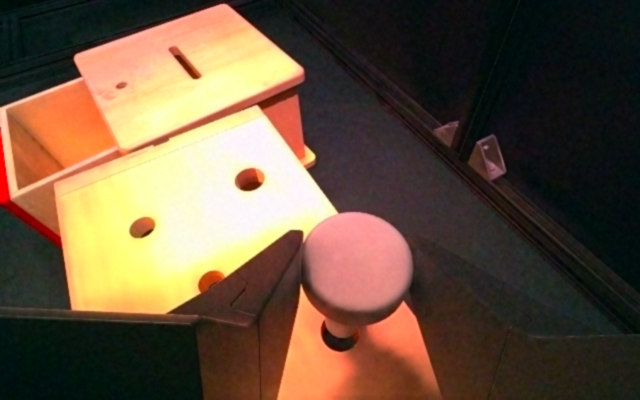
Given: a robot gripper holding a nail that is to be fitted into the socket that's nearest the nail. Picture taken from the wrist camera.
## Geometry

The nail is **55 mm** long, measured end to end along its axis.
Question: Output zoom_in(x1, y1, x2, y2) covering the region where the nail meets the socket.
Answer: zoom_in(290, 250, 410, 370)
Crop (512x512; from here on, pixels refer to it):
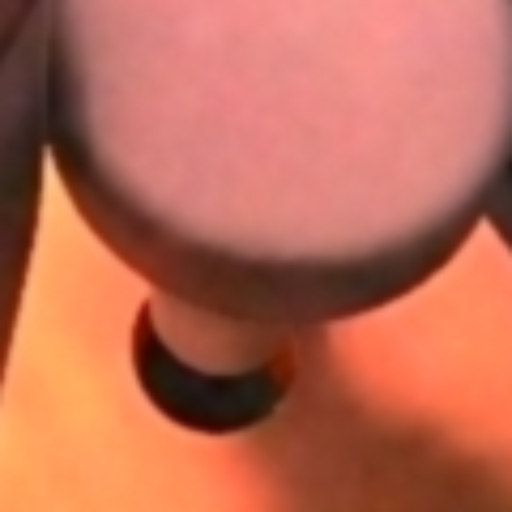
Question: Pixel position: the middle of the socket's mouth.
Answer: [214, 345]
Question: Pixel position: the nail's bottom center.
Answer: [222, 301]
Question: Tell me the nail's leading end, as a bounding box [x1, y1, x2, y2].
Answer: [148, 229, 296, 376]
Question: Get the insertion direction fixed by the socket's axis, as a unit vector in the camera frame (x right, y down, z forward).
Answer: [0.05, 0.59, 0.80]
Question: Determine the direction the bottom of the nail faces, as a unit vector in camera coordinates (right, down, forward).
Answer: [-0.03, 0.60, 0.80]
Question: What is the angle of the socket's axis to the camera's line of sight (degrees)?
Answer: 16
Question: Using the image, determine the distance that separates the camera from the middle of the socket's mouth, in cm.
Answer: 15.6 cm
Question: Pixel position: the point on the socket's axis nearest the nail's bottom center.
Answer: [214, 338]
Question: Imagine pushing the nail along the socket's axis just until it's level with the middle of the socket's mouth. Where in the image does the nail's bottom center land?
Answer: [222, 309]
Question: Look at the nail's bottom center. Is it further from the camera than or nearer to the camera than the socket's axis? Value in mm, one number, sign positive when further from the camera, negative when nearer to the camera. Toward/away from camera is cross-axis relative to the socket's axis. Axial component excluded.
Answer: 3
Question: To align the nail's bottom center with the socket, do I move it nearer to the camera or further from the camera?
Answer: nearer
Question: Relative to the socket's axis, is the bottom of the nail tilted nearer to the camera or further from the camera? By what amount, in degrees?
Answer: 0°
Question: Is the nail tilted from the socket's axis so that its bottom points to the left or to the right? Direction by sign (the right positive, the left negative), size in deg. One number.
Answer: -4
